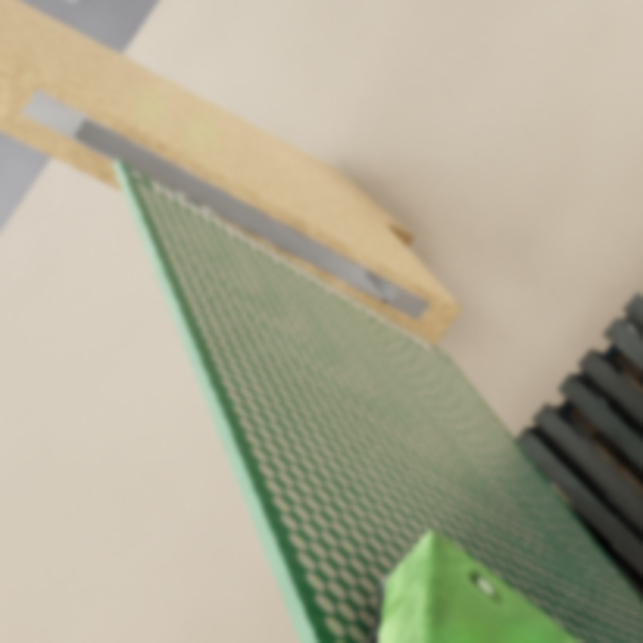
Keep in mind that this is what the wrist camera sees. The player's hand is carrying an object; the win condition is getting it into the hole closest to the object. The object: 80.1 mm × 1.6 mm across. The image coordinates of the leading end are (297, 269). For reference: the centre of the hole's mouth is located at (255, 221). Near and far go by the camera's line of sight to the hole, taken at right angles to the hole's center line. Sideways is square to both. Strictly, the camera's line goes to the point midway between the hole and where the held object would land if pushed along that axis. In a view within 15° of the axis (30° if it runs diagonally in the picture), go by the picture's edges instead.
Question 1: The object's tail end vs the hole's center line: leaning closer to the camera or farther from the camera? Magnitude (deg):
4° closer
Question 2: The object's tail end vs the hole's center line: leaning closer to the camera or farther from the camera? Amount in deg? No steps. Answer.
4° closer
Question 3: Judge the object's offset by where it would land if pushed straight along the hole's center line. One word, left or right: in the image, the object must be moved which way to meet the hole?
left
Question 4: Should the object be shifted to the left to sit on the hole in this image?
Yes
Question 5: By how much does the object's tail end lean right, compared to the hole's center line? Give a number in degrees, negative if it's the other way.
-1
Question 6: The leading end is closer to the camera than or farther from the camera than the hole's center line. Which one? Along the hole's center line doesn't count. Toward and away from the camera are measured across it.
closer
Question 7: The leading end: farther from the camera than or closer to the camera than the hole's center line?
closer
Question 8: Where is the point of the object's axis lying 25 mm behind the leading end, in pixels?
(343, 340)
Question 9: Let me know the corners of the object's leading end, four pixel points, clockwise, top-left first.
(118, 158), (445, 351), (440, 357), (112, 165)
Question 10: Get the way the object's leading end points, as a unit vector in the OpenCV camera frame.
[-0.34, -0.42, 0.84]
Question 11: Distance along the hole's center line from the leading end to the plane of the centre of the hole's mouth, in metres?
0.0231 m
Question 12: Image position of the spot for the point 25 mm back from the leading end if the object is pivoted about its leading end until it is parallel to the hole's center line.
(350, 344)
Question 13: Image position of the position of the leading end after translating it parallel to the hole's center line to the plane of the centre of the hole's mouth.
(257, 212)
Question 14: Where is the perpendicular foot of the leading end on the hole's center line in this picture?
(294, 279)
